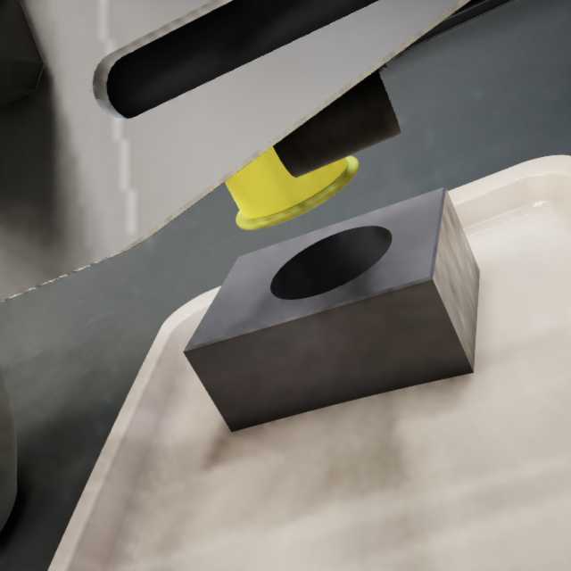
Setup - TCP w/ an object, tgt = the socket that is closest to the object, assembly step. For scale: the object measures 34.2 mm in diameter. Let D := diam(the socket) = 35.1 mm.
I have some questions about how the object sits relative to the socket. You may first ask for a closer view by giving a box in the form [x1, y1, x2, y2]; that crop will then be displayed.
[190, 100, 490, 400]
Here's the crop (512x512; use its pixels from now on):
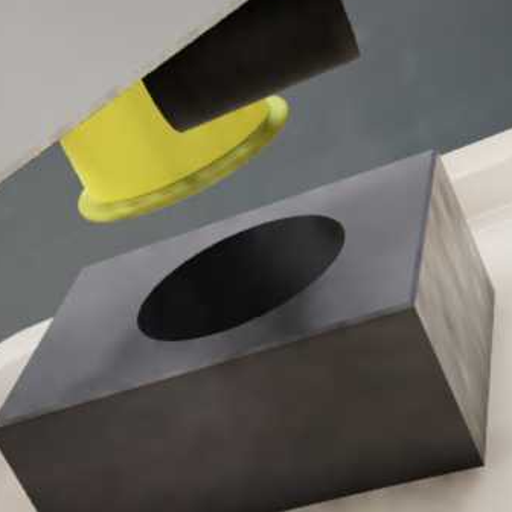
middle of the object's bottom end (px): [184, 161]
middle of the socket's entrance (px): [239, 275]
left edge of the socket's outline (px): [137, 325]
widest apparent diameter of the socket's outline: 227 px
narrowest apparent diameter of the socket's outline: 85 px
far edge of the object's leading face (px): [171, 135]
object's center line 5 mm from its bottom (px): [169, 132]
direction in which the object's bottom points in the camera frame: [0.45, 0.82, 0.36]
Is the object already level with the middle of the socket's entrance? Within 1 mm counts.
no
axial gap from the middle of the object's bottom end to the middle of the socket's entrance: 21.1 mm
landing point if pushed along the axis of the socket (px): [242, 280]
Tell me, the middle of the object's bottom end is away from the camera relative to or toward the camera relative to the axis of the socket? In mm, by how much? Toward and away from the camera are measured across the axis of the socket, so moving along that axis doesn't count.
2.6 mm toward
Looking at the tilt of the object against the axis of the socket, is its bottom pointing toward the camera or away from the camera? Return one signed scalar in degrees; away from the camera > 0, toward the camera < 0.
-1
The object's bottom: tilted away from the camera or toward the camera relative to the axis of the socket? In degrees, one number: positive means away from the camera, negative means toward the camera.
-1
